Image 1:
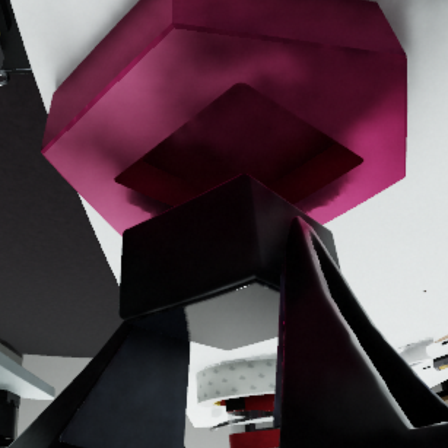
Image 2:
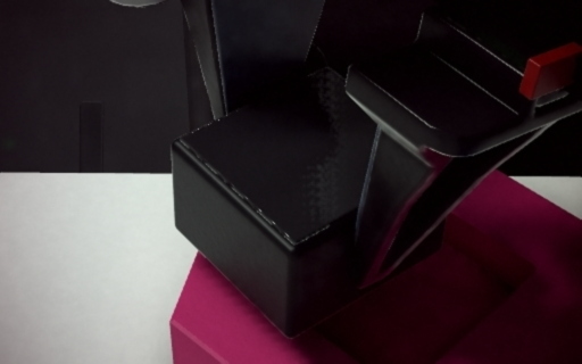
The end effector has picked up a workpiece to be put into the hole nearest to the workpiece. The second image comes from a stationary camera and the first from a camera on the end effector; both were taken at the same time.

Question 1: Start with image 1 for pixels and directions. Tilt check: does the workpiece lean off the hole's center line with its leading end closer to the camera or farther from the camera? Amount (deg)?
farther, 1 deg
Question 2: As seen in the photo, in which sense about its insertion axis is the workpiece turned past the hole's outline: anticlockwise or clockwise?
clockwise
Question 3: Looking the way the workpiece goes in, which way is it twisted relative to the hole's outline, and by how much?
Clockwise, 8°
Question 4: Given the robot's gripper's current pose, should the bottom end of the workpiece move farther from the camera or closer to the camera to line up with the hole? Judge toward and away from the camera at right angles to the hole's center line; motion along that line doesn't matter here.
closer
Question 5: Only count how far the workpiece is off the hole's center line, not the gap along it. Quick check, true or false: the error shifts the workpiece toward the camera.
False
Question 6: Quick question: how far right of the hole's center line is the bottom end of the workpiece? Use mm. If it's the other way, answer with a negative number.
-5.5
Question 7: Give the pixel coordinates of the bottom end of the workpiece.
(230,232)
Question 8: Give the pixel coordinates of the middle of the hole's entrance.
(241,173)
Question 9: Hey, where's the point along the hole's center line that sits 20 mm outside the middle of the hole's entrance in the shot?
(250,233)
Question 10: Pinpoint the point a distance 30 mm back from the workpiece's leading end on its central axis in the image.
(238,320)
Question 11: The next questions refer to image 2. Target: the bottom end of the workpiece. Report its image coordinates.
(307,239)
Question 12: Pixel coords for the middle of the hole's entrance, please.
(391,272)
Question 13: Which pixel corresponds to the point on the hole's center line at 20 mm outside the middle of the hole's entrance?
(396,217)
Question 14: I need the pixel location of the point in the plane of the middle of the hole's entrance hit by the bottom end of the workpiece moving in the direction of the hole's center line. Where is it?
(307,261)
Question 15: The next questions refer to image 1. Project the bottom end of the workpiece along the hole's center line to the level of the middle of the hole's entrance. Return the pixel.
(228,210)
